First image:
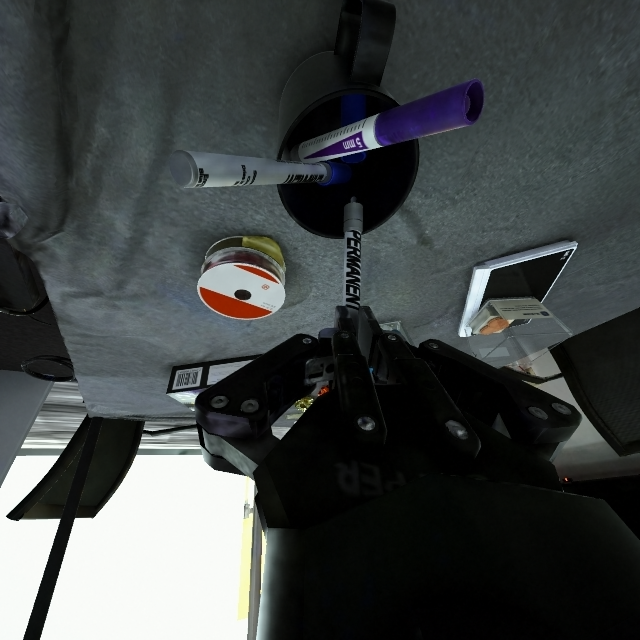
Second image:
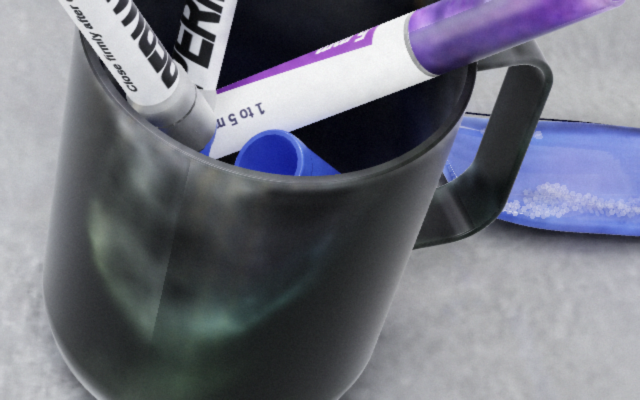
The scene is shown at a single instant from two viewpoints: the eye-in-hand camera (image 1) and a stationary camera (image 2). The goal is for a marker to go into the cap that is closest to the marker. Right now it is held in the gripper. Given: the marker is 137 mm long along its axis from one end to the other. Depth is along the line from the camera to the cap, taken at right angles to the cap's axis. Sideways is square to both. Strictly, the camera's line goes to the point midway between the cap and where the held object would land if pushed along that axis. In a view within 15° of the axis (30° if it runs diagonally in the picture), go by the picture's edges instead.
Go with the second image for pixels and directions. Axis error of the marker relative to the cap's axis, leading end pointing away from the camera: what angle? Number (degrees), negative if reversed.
0
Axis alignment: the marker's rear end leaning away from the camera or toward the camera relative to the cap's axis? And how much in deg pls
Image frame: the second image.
0°
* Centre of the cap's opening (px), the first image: [353, 157]
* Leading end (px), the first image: [353, 196]
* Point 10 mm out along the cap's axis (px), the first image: [353, 173]
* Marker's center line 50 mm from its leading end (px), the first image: [352, 267]
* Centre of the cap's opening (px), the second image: [268, 165]
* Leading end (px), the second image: [200, 147]
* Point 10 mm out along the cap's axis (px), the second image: [245, 150]
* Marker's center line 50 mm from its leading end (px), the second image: [107, 16]
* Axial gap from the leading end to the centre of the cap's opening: 0.0235 m
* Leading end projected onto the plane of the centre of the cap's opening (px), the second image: [253, 185]
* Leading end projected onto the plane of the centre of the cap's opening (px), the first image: [353, 161]
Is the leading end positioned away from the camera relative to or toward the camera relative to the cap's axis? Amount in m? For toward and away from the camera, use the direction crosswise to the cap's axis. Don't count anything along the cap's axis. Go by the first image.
Away, 0.0051 m
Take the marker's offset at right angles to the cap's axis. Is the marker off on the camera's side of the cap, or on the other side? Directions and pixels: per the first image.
the other side
